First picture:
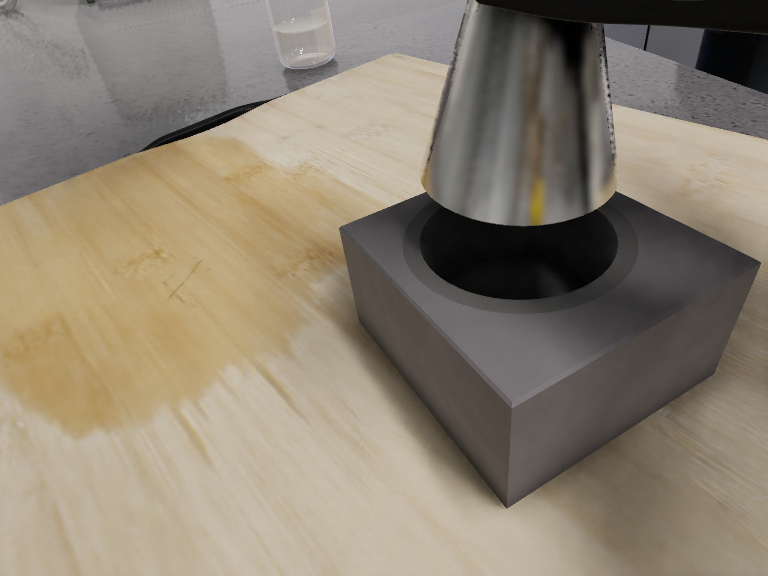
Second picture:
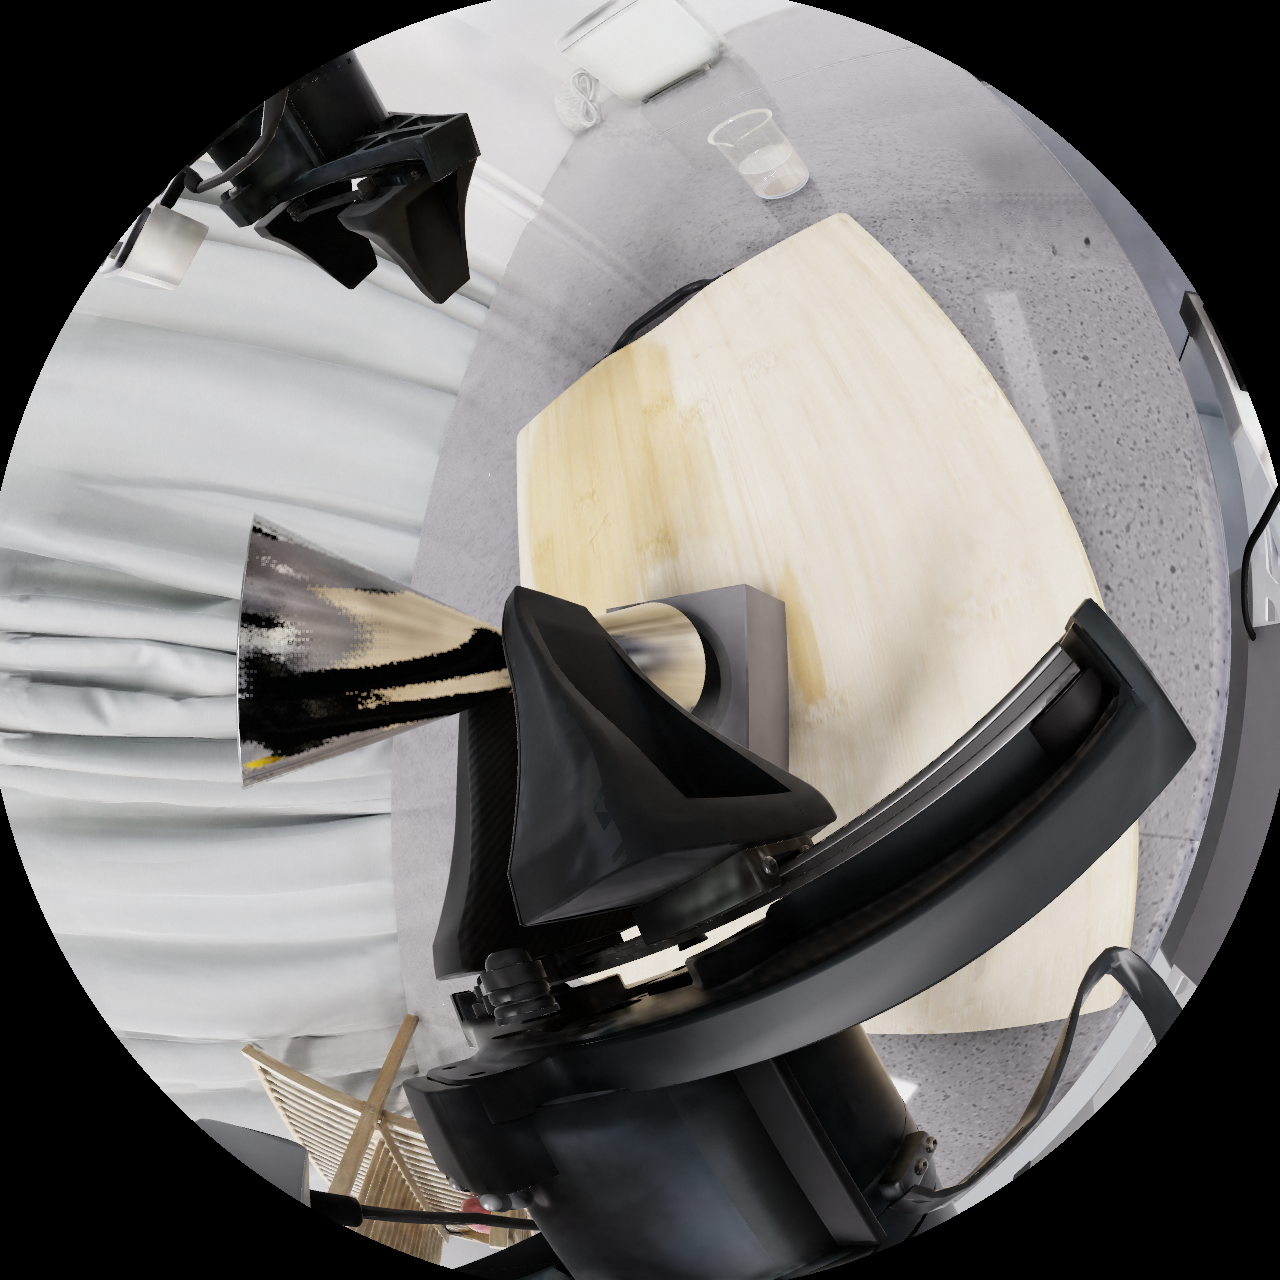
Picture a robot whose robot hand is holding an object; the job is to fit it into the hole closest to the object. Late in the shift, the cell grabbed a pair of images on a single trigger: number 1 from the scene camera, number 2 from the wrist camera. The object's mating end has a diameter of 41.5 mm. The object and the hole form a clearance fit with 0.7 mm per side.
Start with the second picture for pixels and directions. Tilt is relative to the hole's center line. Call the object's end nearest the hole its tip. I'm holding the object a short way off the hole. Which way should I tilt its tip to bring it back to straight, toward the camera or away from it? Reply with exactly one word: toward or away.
toward
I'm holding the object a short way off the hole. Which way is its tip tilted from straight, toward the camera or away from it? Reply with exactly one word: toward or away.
away
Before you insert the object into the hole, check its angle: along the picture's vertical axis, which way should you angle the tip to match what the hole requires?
Down
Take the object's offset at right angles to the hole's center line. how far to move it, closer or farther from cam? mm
farther, 3 mm
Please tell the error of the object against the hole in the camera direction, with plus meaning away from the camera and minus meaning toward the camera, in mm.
-3 mm
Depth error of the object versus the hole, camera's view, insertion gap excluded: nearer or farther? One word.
nearer
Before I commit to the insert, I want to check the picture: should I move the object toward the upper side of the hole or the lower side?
Move it toward the lower side in the picture.
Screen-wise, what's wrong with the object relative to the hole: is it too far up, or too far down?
It's too far up on the screen.
